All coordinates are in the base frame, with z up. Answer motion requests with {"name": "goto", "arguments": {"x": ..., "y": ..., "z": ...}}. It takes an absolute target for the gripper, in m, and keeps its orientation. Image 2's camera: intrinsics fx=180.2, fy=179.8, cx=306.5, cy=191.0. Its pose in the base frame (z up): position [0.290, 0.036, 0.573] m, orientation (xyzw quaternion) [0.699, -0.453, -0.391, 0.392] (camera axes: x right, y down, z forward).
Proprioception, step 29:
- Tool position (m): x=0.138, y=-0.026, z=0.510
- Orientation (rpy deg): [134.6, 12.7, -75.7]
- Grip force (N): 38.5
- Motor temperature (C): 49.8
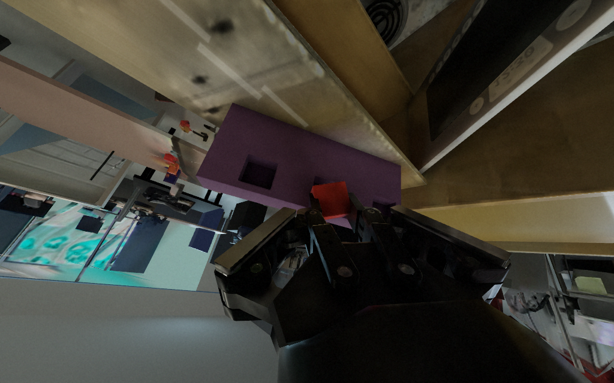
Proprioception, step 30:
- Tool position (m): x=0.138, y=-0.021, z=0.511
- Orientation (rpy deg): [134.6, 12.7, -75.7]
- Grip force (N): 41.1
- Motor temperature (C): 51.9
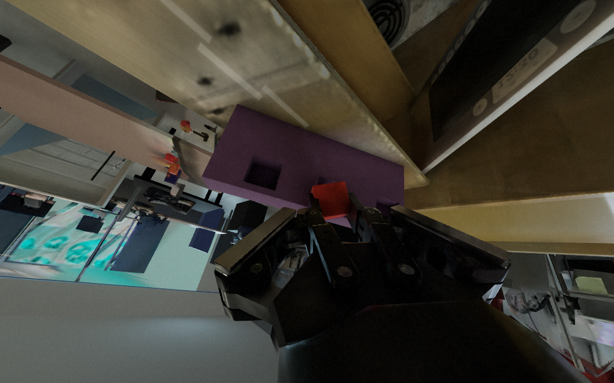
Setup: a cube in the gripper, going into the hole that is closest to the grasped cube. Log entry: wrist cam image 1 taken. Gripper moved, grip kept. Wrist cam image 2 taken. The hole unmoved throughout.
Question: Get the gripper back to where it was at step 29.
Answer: {"name": "goto", "arguments": {"x": 0.138, "y": -0.026, "z": 0.510}}

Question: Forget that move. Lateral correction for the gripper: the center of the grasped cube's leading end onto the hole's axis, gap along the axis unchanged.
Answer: {"name": "goto", "arguments": {"x": 0.138, "y": -0.025, "z": 0.494}}
